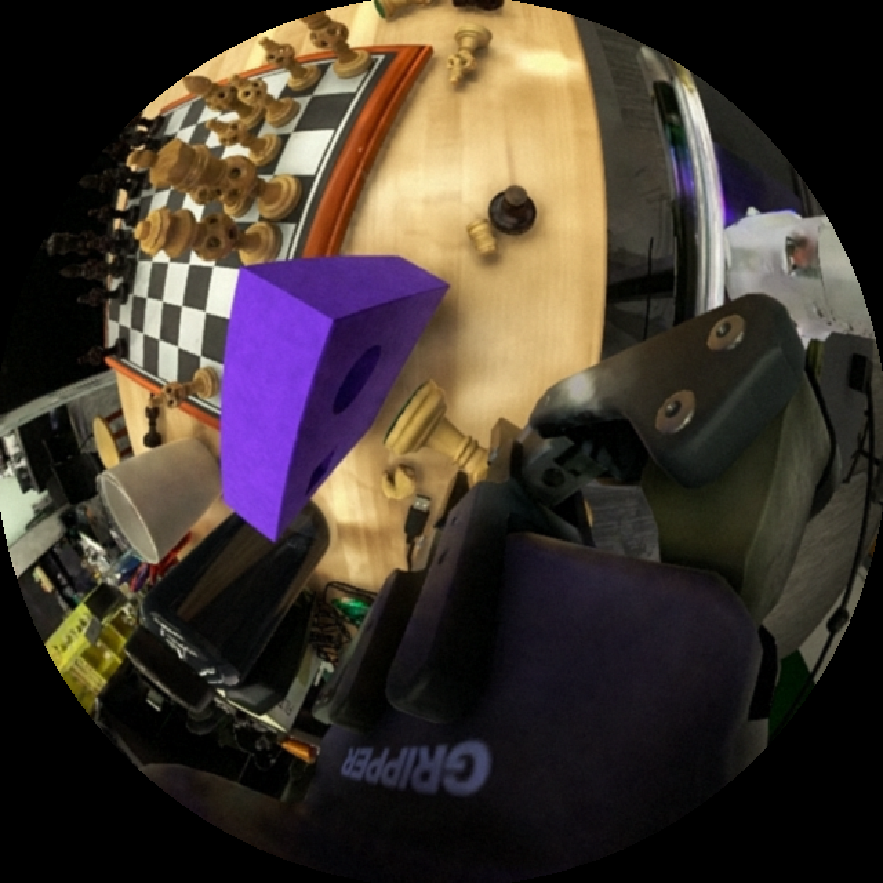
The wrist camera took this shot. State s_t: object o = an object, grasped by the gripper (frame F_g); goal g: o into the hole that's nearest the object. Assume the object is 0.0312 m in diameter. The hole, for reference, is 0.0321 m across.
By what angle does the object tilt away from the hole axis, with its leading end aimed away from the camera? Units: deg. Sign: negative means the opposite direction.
5
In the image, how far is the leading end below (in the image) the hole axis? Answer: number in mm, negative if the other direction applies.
0.0
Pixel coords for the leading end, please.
x=406, y=412
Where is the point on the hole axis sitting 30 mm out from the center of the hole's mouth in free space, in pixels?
x=421, y=422
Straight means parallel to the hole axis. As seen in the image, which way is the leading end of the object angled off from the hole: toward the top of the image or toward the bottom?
top
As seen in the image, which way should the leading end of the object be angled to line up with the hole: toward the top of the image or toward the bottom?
bottom
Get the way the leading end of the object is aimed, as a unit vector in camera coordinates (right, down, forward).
[-0.82, -0.57, -0.01]
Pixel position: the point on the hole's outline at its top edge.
x=380, y=345
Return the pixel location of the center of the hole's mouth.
x=357, y=380
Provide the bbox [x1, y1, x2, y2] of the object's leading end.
[382, 378, 430, 445]
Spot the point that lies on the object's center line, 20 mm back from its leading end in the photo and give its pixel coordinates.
x=449, y=442
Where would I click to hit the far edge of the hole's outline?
x=364, y=384
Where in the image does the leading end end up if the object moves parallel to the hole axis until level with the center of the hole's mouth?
x=357, y=380
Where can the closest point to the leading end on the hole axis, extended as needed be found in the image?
x=406, y=412
